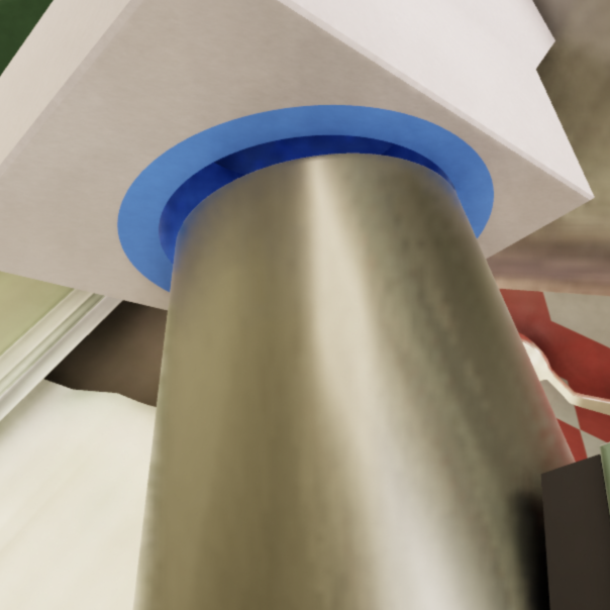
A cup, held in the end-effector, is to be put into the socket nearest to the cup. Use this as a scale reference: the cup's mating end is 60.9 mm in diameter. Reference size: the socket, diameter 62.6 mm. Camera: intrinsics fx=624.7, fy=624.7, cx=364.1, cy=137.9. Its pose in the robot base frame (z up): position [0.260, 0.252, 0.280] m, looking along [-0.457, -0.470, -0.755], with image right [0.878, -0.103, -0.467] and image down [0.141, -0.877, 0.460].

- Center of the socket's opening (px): (313, 232)
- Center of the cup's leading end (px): (322, 237)
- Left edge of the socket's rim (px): (163, 249)
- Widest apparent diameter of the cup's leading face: 288 px
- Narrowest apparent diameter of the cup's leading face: 143 px
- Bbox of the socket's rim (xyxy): [158, 135, 457, 300]
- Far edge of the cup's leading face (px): (327, 296)
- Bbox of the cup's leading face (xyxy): [174, 151, 459, 300]
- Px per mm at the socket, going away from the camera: 2.5
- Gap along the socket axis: 7.8 mm
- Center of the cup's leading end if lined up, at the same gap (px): (316, 264)
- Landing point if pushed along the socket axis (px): (318, 204)
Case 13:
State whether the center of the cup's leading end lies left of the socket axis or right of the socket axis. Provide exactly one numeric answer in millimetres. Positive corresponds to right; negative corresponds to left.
+1.7
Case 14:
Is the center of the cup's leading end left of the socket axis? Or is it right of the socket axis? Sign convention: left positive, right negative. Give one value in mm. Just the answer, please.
-1.7
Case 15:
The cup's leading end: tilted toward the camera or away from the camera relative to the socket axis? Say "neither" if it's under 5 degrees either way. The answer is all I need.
neither
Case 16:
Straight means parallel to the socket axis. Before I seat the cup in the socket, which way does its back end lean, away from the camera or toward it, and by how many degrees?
Away from the camera, by 2 degrees.
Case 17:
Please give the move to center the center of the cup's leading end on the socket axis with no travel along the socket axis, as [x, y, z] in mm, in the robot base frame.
[-4.0, -9.3, -1.8]
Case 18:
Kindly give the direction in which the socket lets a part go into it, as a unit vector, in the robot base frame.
[-0.52, 0.38, -0.77]
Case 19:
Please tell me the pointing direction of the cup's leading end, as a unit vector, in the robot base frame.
[-0.54, 0.42, -0.73]
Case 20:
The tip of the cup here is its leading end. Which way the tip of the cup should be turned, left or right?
It should be turned to the right.
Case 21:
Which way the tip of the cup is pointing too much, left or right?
It points too much to the left.
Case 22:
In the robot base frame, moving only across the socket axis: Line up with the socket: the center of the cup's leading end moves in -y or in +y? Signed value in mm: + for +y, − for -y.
-9.3
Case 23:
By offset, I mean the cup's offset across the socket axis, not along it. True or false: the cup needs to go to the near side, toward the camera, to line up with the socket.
False
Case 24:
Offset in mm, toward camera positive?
10.1 mm
